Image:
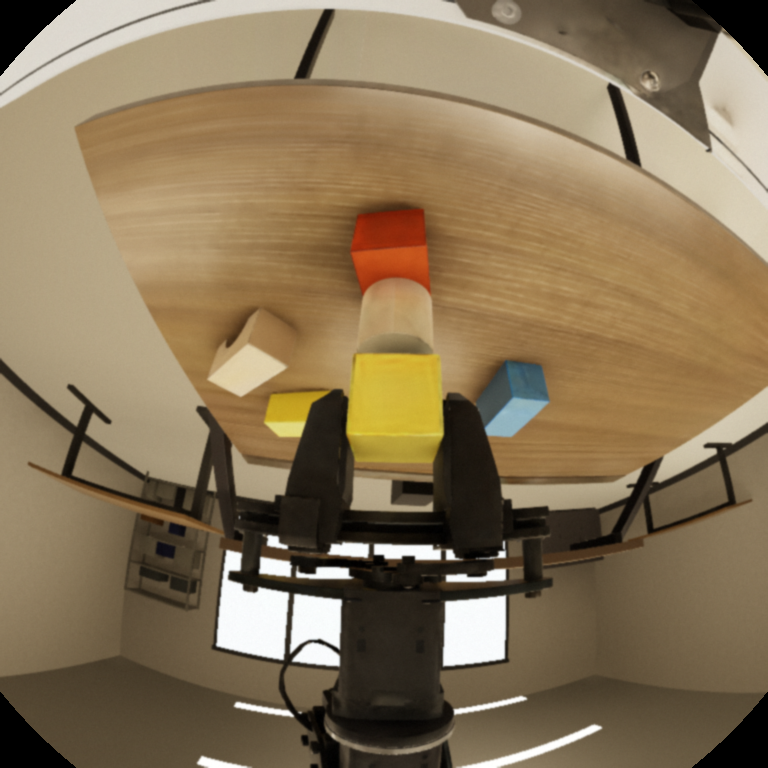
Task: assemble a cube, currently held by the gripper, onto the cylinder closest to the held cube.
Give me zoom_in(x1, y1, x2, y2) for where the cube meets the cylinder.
zoom_in(310, 330, 480, 500)
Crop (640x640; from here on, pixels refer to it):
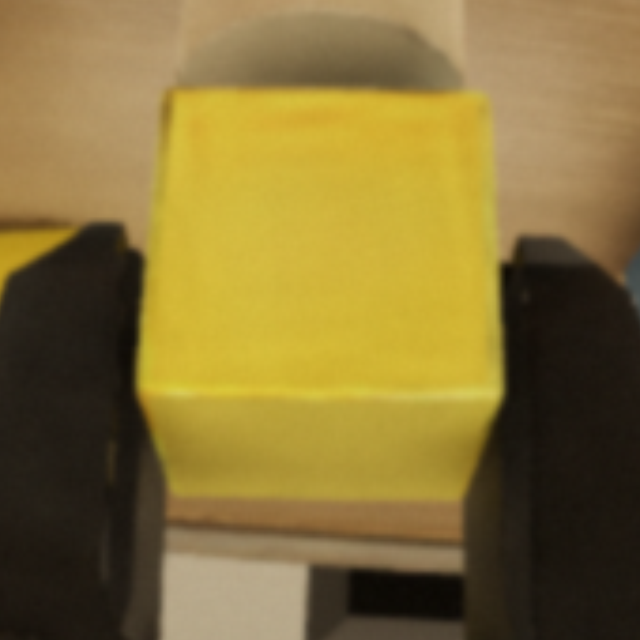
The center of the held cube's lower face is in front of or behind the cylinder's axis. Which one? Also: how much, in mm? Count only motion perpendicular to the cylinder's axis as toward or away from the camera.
behind, 0.1 mm
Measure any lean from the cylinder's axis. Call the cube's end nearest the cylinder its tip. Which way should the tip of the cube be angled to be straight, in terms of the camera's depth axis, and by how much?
Away from the camera, 2.3°
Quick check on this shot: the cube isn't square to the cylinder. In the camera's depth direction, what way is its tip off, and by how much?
Toward the camera, 2.3°
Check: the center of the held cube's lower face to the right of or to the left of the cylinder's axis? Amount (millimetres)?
right, 0.7 mm
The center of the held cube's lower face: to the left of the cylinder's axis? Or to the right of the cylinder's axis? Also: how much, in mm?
right, 0.7 mm
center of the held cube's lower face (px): (324, 169)
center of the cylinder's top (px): (320, 106)
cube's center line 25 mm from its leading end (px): (320, 411)
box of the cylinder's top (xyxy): [173, 10, 466, 186]
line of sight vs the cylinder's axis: 53.8°
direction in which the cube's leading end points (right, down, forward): [0.03, -0.87, 0.49]
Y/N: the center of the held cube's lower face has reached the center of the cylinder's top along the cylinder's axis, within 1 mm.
no
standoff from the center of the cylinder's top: 7.5 mm
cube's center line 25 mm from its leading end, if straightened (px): (315, 406)
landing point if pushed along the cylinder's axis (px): (326, 107)
